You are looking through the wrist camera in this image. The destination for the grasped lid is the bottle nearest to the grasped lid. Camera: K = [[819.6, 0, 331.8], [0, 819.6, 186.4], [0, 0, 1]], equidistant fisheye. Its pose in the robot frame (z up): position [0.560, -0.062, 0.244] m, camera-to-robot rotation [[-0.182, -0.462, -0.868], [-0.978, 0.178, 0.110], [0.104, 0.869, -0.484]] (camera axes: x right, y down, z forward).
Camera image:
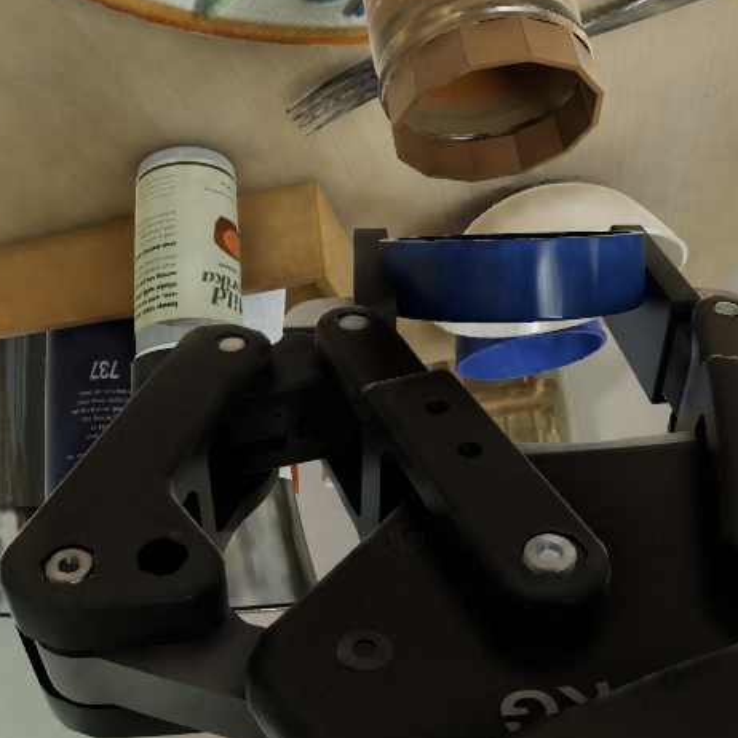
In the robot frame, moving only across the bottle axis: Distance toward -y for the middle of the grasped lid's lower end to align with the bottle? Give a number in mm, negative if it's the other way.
2

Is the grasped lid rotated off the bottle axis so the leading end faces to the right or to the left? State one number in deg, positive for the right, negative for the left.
11

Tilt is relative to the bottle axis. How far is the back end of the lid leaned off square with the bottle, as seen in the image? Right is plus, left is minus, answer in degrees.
-11°

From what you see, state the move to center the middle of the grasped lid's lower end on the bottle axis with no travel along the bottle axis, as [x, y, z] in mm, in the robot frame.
[0.3, -2.5, 0.0]

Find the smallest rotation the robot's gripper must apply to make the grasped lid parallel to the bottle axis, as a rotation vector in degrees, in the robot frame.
[9, 26, 0]

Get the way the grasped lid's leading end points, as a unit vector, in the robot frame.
[0.43, -0.15, -0.89]

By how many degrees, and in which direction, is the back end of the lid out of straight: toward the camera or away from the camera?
25°, away from the camera

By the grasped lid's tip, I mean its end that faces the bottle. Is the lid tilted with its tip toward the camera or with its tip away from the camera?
It's tilted 25° with its tip toward the camera.
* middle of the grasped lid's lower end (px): (511, 235)
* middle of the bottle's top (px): (499, 127)
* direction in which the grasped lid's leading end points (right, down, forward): [-0.03, -1.00, 0.04]
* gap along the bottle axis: 24 mm
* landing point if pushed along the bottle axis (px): (487, 130)
